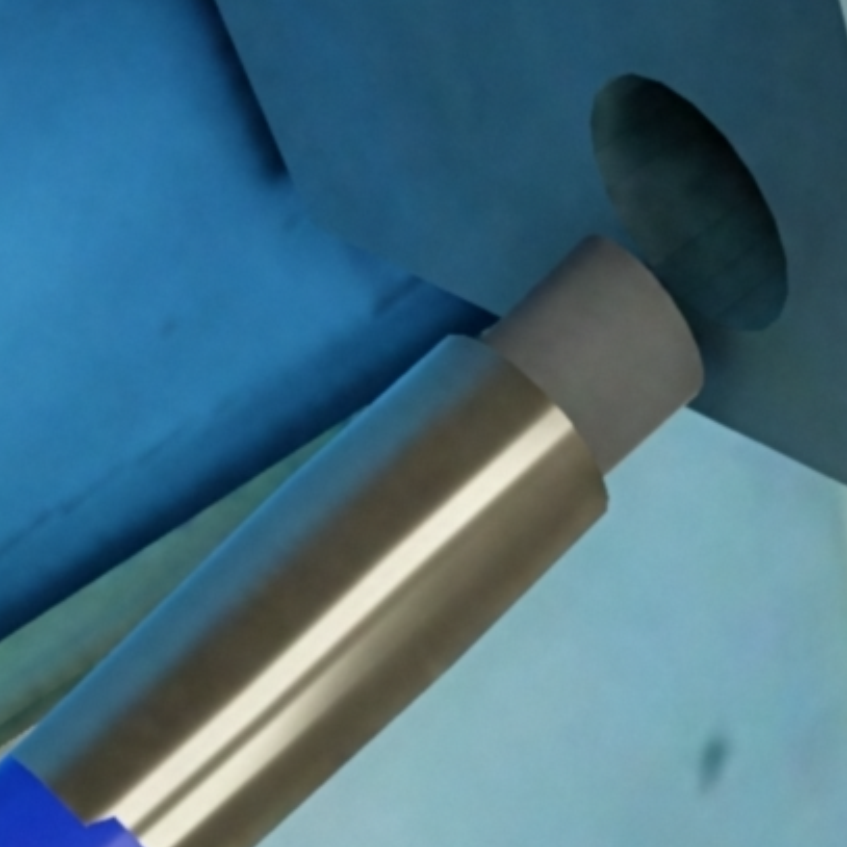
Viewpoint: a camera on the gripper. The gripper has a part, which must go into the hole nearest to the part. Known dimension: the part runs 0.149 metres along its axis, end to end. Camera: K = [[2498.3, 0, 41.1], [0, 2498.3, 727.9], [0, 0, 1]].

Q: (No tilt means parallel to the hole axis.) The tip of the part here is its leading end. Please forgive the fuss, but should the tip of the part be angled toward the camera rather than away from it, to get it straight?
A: No
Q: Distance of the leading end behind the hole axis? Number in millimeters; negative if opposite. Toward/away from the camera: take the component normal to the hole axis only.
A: 4
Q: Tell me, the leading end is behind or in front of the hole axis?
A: Behind
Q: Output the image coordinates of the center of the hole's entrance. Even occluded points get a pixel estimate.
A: (686, 205)
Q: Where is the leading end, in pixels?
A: (640, 316)
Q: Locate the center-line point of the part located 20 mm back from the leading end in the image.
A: (248, 688)
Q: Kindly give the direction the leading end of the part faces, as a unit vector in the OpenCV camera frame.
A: [0.73, -0.68, 0.08]
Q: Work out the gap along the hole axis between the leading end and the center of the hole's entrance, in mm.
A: 2 mm
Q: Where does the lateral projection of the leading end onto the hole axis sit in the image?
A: (646, 235)
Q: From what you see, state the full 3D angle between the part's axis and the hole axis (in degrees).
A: 7°
